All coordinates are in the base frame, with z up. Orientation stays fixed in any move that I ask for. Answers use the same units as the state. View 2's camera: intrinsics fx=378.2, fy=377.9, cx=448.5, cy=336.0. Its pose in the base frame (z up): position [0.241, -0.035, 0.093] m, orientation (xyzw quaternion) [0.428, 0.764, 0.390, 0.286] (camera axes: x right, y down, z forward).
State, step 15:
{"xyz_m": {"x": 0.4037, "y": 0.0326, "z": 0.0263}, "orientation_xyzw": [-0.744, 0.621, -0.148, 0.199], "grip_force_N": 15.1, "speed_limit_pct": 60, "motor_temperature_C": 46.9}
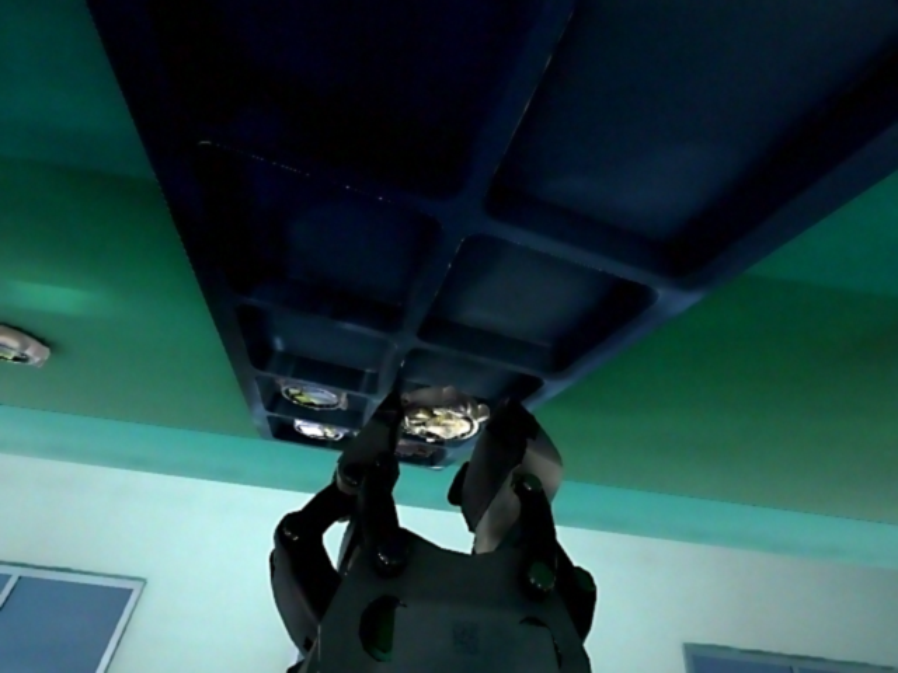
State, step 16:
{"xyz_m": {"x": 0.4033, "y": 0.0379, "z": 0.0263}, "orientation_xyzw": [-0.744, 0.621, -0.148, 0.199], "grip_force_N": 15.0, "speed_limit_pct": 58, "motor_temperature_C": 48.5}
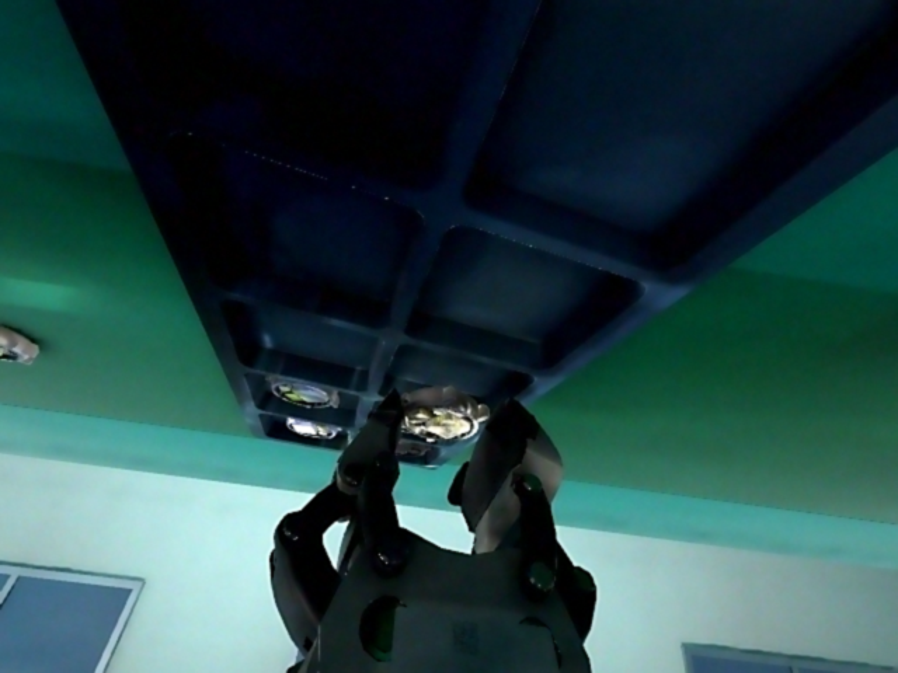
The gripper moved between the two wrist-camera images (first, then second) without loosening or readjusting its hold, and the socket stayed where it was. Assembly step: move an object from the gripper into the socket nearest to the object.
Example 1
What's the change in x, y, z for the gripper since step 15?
{"x": -0.0004, "y": 0.0053, "z": 0.0000}
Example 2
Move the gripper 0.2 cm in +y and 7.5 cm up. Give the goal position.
{"x": 0.4033, "y": 0.0399, "z": 0.1013}
